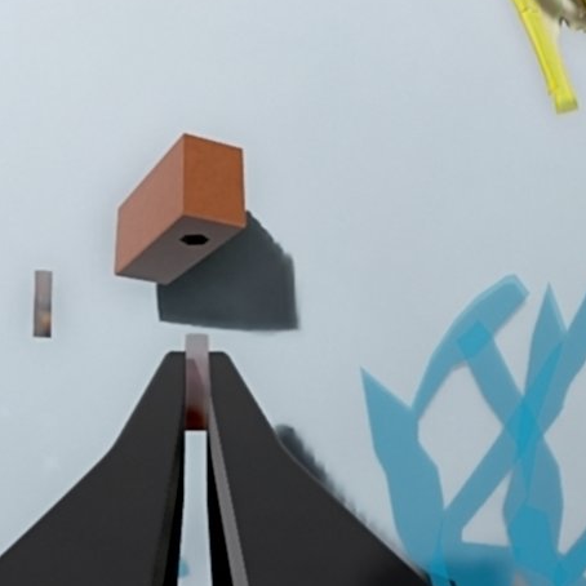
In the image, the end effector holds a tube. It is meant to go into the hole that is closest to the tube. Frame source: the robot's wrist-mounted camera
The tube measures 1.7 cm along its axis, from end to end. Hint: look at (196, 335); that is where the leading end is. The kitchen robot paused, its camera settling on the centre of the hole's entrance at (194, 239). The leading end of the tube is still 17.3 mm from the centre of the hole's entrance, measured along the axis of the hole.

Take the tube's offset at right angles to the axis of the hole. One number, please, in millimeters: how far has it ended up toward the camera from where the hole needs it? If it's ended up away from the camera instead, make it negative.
-2.3 mm
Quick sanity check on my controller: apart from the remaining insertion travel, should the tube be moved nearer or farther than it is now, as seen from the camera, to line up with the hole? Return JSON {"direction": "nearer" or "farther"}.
{"direction": "nearer"}
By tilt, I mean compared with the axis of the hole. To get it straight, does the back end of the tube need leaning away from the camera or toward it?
Toward the camera
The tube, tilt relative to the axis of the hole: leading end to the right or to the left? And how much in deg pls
0 degrees
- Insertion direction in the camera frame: [0.01, -0.87, 0.50]
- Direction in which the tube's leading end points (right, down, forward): [0.01, -0.92, 0.40]
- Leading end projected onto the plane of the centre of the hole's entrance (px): (197, 244)
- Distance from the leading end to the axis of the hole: 2.4 mm
